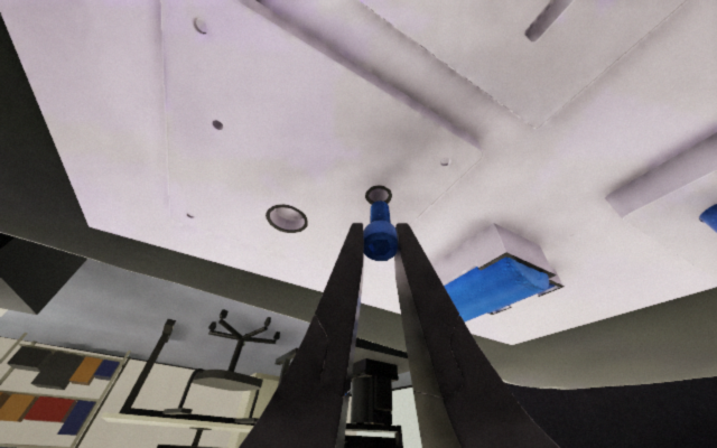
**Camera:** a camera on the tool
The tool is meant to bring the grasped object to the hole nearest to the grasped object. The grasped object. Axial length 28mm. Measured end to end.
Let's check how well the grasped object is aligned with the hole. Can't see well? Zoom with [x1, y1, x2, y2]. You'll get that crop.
[290, 160, 420, 290]
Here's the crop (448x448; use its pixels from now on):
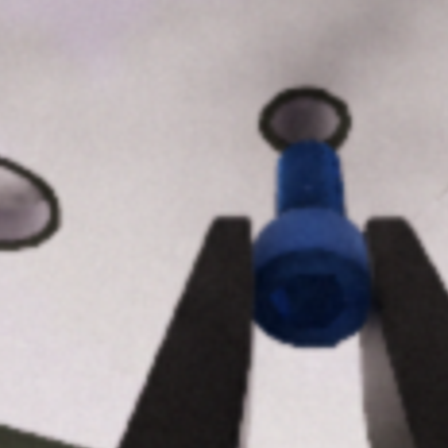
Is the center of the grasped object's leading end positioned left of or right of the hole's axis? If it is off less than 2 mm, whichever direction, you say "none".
none
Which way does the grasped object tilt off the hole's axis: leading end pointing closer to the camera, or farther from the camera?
farther
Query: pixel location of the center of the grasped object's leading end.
[308, 167]
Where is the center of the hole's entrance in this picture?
[304, 124]
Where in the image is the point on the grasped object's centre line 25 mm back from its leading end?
[311, 284]
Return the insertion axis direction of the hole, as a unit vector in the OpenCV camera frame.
[0.04, -0.75, 0.66]
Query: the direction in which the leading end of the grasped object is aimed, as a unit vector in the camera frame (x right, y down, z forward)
[0.06, -0.53, 0.85]
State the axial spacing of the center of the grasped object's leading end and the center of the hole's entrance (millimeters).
8.0 mm
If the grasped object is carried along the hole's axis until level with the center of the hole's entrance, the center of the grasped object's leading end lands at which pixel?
[308, 124]
